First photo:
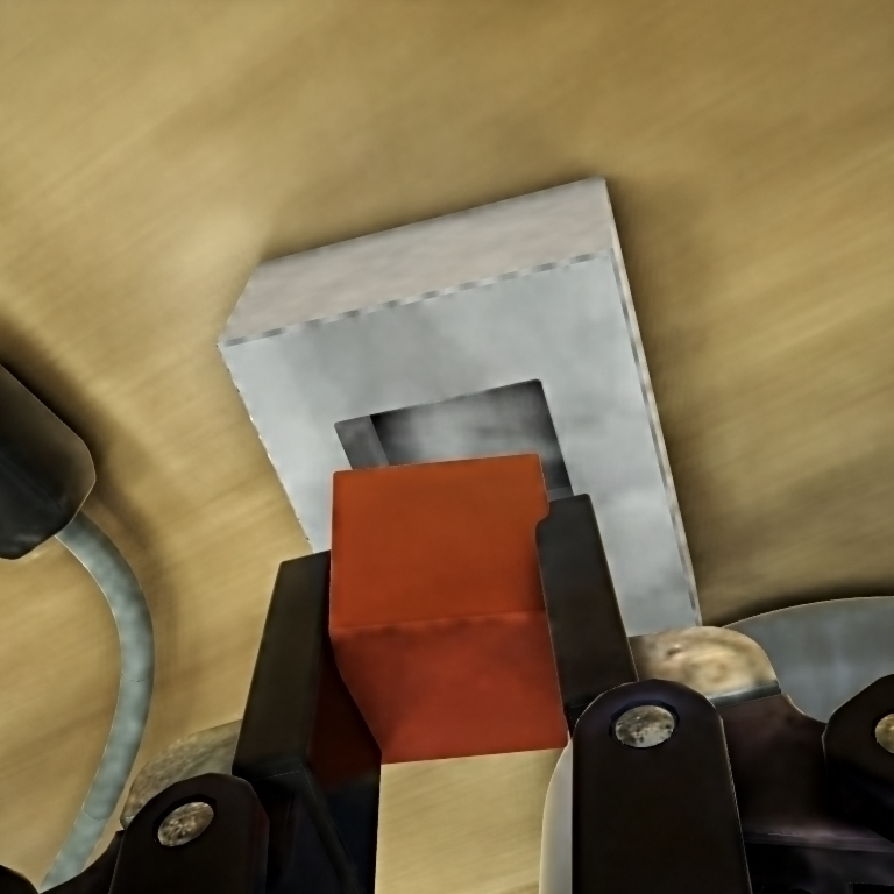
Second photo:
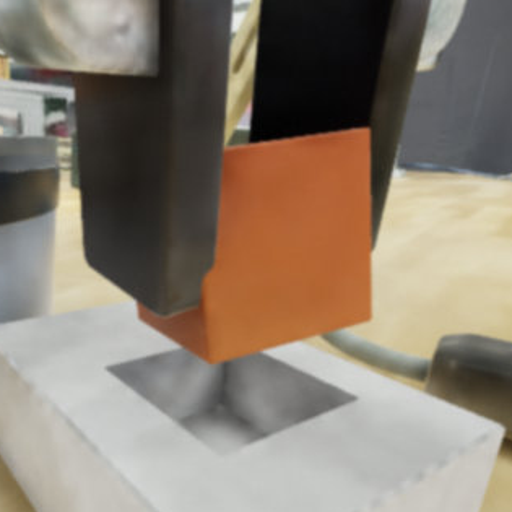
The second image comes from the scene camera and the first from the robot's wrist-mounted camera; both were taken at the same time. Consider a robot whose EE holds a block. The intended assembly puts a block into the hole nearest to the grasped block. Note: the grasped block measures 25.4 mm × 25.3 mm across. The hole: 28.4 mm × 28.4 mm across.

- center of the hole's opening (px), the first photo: [464, 486]
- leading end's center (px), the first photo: [442, 533]
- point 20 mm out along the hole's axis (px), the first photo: [454, 584]
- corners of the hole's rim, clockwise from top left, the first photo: [332, 423], [540, 378], [588, 546], [399, 580]
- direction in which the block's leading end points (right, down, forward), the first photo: [-0.06, -0.65, 0.76]
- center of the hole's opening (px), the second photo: [224, 382]
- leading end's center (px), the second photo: [243, 321]
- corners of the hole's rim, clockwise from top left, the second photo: [103, 367], [227, 336], [360, 398], [220, 456]
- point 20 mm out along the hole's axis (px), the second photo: [237, 259]
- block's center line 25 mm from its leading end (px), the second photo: [229, 152]
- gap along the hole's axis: 10.1 mm
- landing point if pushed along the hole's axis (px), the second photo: [236, 380]
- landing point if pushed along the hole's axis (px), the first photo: [448, 486]
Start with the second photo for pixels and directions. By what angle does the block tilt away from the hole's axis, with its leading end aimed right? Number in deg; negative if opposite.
+10.0
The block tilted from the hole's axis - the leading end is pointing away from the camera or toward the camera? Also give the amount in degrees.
toward, 1.5°
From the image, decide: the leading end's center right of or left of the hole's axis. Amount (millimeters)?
right, 1.8 mm
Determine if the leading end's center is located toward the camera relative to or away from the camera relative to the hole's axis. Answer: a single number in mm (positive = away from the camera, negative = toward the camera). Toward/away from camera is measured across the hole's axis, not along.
+1.2
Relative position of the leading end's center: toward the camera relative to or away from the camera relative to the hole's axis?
away
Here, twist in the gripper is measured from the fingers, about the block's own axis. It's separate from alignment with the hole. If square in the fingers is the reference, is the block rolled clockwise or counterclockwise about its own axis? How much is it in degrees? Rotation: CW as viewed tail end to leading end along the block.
clockwise, 10.7°
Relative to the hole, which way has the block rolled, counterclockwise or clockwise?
clockwise
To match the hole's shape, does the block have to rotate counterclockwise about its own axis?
yes
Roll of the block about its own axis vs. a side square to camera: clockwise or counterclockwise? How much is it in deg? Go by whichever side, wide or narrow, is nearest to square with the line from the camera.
counterclockwise, 30.8°
